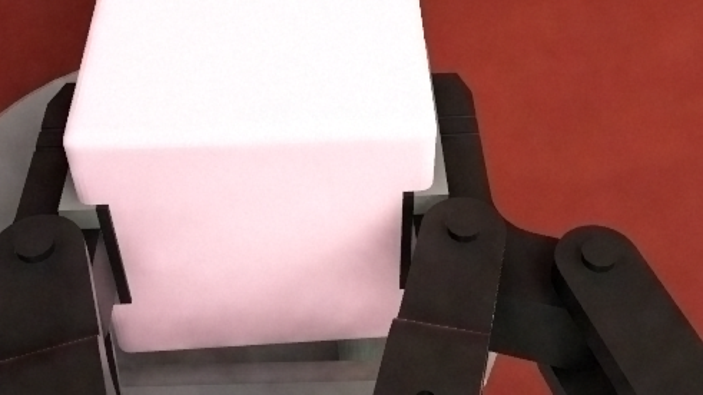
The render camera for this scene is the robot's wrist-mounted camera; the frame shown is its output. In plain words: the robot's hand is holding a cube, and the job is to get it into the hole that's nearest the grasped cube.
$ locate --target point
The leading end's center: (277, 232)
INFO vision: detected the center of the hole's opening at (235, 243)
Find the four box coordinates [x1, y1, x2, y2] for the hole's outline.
[83, 136, 381, 365]

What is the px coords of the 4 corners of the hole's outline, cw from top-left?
(101, 136), (351, 149), (381, 360), (83, 365)

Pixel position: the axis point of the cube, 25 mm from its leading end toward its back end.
(268, 135)

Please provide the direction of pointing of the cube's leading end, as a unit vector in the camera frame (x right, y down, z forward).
[-0.07, 0.75, 0.66]

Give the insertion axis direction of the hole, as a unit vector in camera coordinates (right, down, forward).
[-0.28, 0.70, 0.66]

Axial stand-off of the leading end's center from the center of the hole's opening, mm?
10 mm

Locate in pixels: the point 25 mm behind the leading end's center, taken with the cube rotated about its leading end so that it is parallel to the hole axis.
(300, 142)

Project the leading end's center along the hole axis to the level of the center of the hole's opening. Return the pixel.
(269, 263)

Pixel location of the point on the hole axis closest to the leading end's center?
(241, 212)

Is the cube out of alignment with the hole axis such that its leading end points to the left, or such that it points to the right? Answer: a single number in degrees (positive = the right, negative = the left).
12

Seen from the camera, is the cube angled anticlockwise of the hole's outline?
No

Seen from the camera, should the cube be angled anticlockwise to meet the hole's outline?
Yes

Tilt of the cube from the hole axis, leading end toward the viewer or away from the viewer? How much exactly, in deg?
1° toward

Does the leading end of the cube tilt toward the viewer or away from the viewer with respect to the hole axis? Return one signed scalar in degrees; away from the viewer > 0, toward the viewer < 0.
-1

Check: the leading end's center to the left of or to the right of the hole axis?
right

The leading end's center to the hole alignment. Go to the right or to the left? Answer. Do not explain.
left

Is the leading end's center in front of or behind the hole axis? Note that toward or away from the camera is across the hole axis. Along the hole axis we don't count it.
in front

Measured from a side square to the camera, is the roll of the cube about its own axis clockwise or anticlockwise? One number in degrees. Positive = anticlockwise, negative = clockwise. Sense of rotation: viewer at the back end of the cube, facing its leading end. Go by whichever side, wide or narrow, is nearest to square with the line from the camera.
-5
